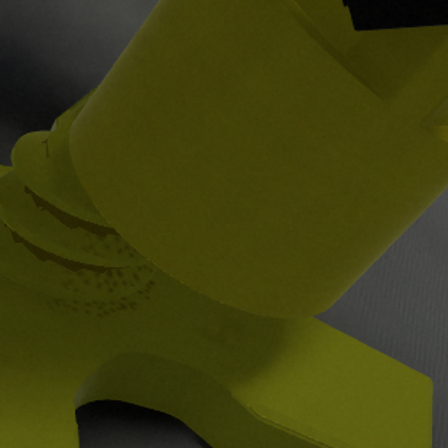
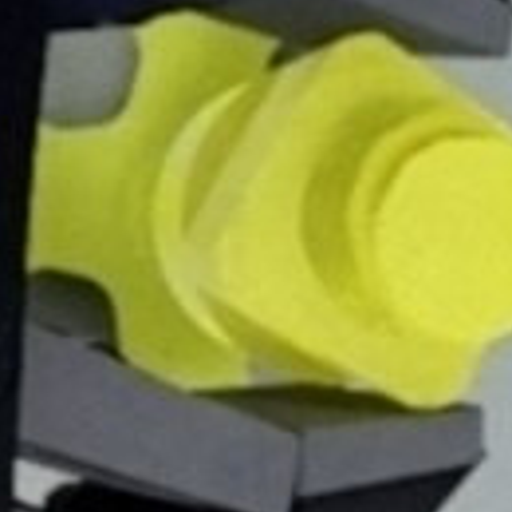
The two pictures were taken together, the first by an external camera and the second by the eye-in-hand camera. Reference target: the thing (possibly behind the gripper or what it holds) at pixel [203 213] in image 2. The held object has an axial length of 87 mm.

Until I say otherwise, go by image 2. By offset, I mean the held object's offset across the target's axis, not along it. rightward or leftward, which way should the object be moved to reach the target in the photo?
leftward
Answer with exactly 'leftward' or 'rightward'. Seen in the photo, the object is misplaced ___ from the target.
rightward
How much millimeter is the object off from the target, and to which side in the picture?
13 mm to the right
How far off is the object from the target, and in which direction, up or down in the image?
1 mm down
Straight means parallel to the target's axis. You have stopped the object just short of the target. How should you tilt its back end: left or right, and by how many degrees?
Left, 6°
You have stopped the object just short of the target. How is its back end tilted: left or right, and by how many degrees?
Right, 6°
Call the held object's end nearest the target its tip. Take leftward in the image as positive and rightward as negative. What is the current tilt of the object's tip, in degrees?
6°
